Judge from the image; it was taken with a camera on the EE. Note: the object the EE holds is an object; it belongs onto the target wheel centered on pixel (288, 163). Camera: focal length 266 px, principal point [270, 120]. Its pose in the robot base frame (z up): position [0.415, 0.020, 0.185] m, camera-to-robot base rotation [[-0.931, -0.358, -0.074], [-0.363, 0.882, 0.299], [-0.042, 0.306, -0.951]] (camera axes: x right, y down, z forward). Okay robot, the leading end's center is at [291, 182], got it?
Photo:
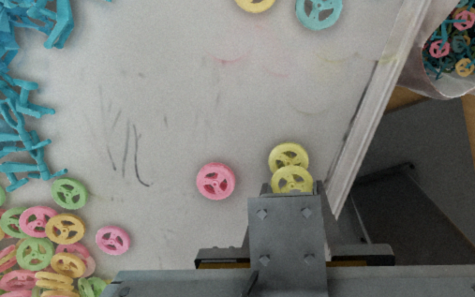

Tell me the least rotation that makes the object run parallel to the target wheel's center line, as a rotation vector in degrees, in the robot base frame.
[4, 2, 0]
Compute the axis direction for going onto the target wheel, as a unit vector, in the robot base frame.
[0.00, 0.00, -1.00]
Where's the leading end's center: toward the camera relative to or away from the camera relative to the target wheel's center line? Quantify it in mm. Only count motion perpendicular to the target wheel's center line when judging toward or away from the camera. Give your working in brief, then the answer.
Leading end at [291, 182], target wheel at [288, 163]
Gap along the axis ≈ 10.9 mm
Pushed straight on, it lands at [291, 174]
Its miss has a component of 11.2 px away from the camera
Scale that way ≈ 1.18 px/mm
Offset = 11.2 / 1.18 = 9.5 mm
=> away, 9.5 mm
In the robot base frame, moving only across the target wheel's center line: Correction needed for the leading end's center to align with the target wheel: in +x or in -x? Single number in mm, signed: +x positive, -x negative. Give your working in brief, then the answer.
Move right ≈ -1.8 mm, along [-0.90, -0.43, 0.00]
Move away from the camera ≈ -9.5 mm, along [-0.43, 0.90, 0.00]
x: -1.8 × -0.9 + -9.5 × -0.43 = 5.7 mm
=> 5.7
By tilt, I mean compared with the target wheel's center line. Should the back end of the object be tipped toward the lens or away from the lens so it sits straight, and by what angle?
Toward the lens, 5°
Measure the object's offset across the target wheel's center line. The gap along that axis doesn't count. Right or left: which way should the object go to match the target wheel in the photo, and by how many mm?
Left, 1.8 mm
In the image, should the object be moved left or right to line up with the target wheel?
Left
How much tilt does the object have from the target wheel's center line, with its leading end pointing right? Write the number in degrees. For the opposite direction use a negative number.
0
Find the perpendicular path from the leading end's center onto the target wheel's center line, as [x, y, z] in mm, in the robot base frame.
[5.7, -7.8, 0.0]
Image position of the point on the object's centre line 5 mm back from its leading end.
[291, 186]
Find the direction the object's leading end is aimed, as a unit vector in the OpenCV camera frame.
[0.03, -0.39, 0.92]
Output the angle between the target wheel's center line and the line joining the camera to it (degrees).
27°
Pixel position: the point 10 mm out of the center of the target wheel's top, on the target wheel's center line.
[288, 169]
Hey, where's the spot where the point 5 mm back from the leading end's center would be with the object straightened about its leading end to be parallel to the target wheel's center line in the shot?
[291, 185]
